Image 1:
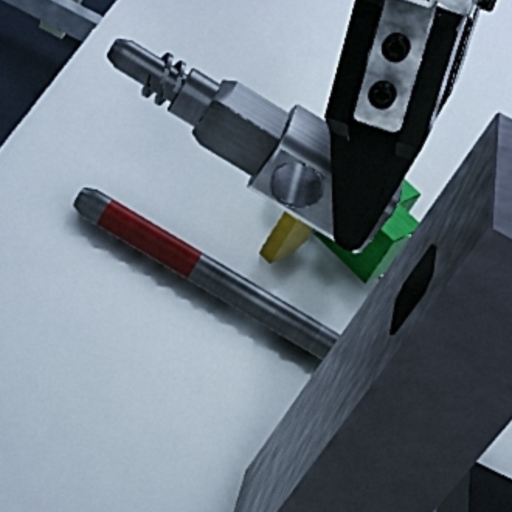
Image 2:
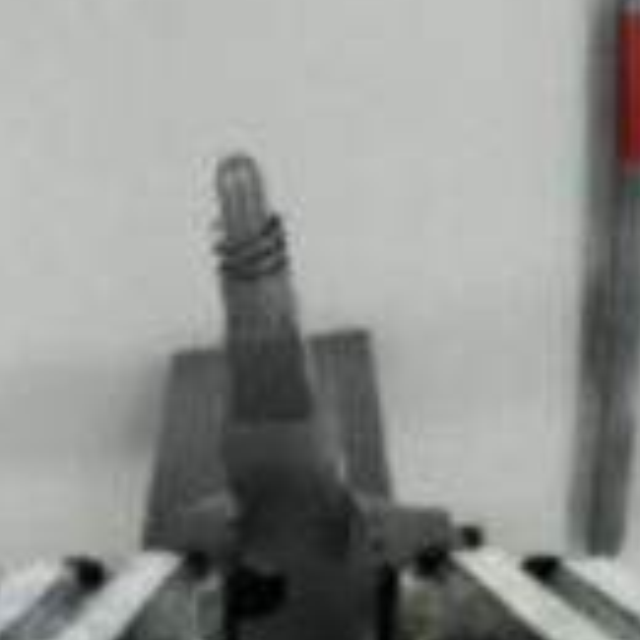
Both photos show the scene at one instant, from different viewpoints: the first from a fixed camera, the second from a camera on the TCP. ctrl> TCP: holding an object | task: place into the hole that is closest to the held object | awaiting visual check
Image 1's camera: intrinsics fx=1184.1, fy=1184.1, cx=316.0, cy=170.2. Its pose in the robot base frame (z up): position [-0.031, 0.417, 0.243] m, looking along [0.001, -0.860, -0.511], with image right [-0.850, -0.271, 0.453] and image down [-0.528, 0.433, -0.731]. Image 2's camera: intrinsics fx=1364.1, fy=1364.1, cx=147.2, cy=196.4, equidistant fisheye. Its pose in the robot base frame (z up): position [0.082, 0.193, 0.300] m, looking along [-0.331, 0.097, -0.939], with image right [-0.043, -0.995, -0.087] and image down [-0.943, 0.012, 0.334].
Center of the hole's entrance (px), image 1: (413, 288)
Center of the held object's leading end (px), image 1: (381, 212)
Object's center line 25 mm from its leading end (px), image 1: (286, 154)
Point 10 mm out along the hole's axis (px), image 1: (373, 267)
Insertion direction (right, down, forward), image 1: [0.88, 0.47, 0.11]
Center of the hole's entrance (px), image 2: (231, 588)
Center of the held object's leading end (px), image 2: (297, 539)
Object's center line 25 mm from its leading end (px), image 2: (278, 416)
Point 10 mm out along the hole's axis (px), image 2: (223, 543)
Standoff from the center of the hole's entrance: 12 mm
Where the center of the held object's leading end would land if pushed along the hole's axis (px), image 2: (306, 597)
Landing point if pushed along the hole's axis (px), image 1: (429, 238)

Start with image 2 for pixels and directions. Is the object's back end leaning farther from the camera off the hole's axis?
No

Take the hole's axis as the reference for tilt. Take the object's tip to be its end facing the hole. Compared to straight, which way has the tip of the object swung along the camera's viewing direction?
Away from the camera

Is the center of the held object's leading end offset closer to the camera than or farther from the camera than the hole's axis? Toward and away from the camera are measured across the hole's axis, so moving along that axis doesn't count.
Closer

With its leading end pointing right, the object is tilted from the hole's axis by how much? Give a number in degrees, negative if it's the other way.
0.7

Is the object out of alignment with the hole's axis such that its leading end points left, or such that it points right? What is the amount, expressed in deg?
0.7° right

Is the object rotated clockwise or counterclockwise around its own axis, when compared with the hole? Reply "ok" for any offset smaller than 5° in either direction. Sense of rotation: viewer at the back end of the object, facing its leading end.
ok

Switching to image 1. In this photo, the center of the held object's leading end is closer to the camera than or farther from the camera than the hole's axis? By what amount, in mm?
9 mm farther
